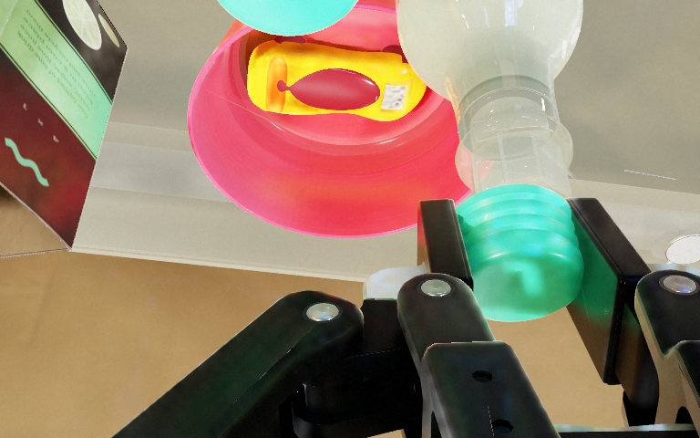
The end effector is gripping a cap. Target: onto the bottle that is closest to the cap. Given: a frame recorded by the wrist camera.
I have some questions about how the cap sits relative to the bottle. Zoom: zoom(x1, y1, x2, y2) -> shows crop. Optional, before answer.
zoom(390, 100, 610, 320)
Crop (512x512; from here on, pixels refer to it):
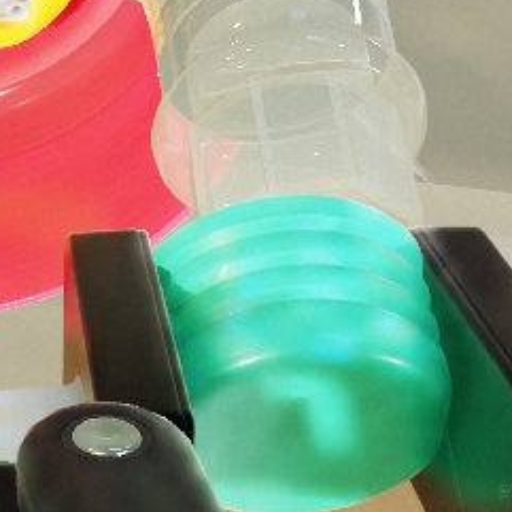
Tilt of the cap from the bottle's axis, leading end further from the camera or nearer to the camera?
Nearer
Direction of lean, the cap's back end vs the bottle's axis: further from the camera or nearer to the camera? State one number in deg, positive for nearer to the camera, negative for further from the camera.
-2.4
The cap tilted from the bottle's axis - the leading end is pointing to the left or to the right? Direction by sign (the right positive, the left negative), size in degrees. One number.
-0.1
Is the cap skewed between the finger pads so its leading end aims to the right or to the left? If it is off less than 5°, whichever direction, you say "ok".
ok
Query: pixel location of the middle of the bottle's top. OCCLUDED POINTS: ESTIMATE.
[311, 255]
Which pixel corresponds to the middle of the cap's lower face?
[276, 284]
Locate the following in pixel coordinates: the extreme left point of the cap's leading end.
[132, 309]
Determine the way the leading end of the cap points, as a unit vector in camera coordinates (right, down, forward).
[-0.01, -0.78, 0.63]
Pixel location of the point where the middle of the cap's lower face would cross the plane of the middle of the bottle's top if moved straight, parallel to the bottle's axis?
[273, 265]
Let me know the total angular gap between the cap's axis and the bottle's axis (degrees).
2.4°
